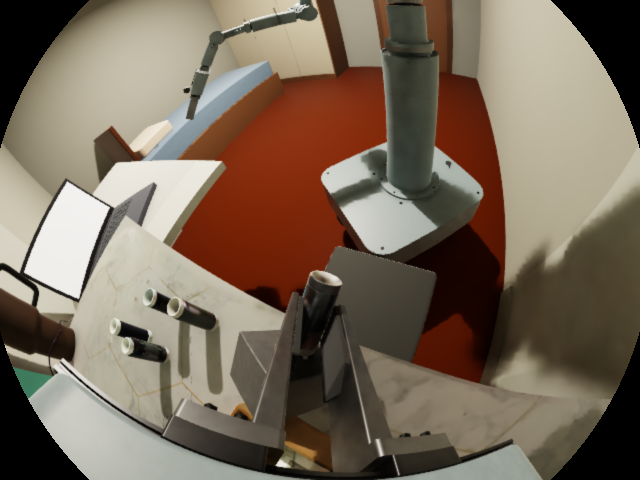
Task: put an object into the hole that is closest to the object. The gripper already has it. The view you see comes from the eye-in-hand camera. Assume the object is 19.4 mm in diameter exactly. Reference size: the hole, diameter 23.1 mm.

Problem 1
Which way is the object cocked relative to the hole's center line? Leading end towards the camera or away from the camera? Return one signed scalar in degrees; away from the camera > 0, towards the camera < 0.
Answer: 5
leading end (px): x=301, y=346
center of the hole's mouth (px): x=300, y=348
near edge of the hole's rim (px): x=296, y=357
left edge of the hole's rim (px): x=283, y=341
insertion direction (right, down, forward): [-0.33, 0.94, 0.12]
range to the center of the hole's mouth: 15.6 cm
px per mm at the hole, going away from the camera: 0.8
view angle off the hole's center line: 56°
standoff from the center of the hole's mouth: 1.9 mm
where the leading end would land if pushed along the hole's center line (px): x=300, y=348
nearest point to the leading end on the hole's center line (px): x=301, y=345
